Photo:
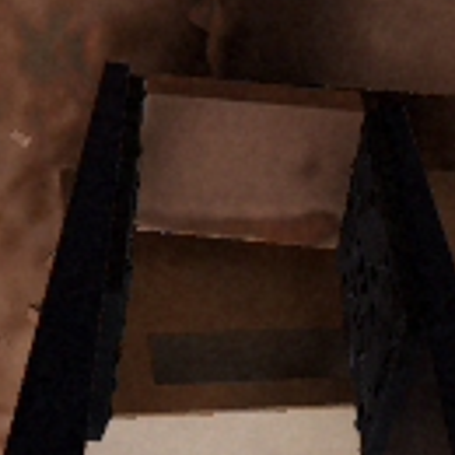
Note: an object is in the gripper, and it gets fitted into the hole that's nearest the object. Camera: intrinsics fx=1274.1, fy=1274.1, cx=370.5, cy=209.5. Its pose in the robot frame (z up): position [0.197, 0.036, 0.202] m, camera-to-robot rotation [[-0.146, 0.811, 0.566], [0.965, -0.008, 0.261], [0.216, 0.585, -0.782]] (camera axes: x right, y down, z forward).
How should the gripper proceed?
Tilt the object's back end 9° nearer to the camera, pivoting on its leading end. Turn it 8° anticlockwise, as seen from its back end. Move the object 7.9 mm to the right and 8.0 mm nearer to the camera. Then slide it straight in.
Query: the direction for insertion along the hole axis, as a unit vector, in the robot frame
[1.00, 0.00, 0.00]
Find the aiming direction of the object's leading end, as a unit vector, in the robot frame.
[0.99, -0.02, 0.15]
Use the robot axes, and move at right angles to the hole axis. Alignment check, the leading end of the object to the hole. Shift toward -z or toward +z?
+z
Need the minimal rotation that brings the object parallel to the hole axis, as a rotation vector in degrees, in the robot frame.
[0, 9, 1]
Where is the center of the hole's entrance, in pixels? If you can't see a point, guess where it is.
(268, 354)
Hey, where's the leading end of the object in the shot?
(233, 230)
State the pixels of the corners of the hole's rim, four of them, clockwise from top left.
(147, 332), (373, 325), (389, 375), (153, 385)
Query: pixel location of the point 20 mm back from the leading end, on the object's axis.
(244, 113)
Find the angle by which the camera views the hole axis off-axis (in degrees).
48°
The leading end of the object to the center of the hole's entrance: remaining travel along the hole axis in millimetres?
17.9 mm
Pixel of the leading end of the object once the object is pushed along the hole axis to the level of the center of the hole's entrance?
(224, 316)
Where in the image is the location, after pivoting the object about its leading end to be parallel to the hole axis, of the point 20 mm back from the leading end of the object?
(244, 122)
